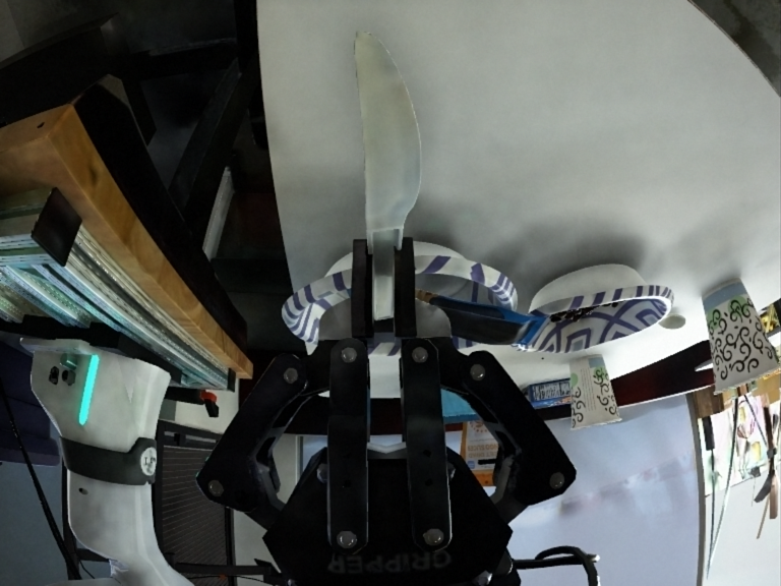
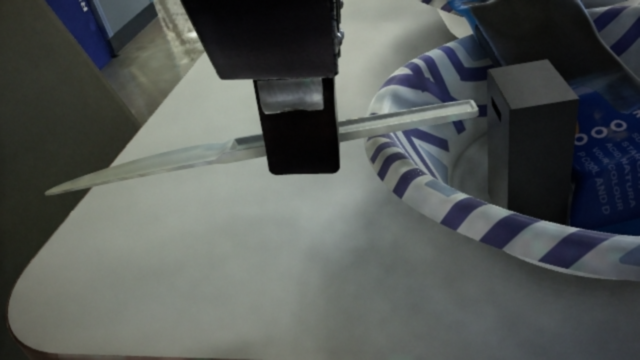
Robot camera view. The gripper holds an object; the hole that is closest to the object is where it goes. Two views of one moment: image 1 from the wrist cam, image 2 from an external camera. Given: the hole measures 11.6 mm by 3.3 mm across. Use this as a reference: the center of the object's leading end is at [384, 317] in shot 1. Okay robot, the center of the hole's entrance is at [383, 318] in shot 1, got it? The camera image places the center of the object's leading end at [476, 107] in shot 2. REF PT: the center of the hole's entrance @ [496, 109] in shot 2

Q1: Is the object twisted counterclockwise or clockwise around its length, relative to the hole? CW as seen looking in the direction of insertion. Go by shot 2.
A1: Counterclockwise

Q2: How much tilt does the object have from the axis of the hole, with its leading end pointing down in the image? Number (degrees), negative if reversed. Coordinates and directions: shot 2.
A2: -1

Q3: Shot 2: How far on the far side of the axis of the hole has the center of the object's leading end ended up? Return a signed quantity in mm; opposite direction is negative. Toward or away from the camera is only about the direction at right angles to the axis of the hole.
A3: -1

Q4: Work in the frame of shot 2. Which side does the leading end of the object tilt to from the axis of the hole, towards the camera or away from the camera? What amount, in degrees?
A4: 1 degree towards

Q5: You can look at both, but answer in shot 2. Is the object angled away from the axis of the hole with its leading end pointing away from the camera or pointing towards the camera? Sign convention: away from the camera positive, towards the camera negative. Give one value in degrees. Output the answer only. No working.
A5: -1

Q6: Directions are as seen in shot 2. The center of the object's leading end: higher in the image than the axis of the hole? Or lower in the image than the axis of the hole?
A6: Higher
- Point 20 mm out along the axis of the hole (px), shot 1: [383, 303]
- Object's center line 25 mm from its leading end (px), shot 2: [393, 123]
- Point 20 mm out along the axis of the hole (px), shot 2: [429, 120]
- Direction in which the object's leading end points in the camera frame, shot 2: [0.97, -0.17, -0.15]
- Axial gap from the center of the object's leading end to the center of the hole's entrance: 6 mm
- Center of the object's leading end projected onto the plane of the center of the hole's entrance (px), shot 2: [496, 104]
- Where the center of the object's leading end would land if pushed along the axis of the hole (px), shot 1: [384, 321]

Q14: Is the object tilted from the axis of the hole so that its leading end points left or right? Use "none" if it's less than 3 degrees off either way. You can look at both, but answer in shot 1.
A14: none

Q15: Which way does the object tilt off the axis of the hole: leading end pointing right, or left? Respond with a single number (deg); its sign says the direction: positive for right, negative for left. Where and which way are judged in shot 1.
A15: -1

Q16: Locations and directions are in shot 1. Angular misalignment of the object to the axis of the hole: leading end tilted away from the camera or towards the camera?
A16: Towards

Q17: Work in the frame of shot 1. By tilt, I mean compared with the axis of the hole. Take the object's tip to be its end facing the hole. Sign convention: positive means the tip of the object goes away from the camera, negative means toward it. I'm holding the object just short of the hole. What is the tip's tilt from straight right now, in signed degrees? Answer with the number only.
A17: -2
